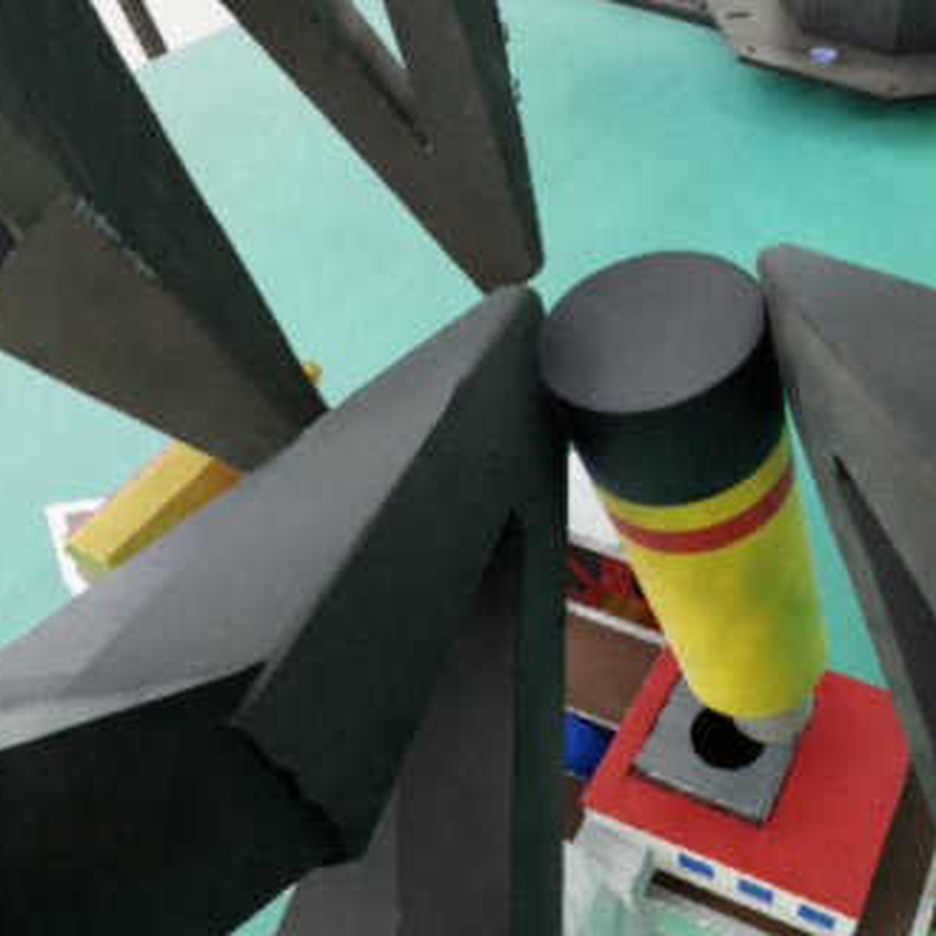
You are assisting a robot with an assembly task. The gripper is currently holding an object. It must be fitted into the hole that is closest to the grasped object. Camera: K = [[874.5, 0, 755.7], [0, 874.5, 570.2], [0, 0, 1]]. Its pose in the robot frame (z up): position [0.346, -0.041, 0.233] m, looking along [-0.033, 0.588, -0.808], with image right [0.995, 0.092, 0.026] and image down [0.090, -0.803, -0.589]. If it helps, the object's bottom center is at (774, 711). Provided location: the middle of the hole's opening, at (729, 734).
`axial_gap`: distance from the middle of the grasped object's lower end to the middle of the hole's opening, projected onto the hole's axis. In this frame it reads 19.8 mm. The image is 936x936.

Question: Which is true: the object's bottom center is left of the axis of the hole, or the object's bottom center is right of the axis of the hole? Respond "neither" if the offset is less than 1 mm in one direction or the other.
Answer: Right
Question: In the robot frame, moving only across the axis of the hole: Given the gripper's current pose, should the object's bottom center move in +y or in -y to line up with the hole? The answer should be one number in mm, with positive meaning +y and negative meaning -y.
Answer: 4
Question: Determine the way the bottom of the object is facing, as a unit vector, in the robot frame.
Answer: [0.18, 0.05, -0.98]
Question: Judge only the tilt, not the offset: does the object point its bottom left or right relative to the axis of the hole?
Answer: Right
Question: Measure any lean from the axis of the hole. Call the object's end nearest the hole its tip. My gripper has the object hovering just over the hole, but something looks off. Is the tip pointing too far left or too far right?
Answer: Too far right.
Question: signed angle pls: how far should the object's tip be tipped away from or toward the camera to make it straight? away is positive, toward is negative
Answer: -2°
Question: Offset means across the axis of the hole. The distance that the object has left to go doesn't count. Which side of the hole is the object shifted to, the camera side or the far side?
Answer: The camera side, 5 mm.
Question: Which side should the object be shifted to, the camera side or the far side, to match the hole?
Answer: The far side, 5 mm.
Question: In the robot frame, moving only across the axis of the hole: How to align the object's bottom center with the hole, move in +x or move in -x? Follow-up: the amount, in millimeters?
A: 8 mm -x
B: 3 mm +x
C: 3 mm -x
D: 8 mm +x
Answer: A
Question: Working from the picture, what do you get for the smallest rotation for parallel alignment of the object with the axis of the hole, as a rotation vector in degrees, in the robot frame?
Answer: [-3, 10, 0]
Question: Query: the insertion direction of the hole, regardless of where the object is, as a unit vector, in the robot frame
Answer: [0.00, 0.00, -1.00]
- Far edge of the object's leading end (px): (775, 677)
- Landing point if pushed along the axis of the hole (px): (770, 759)
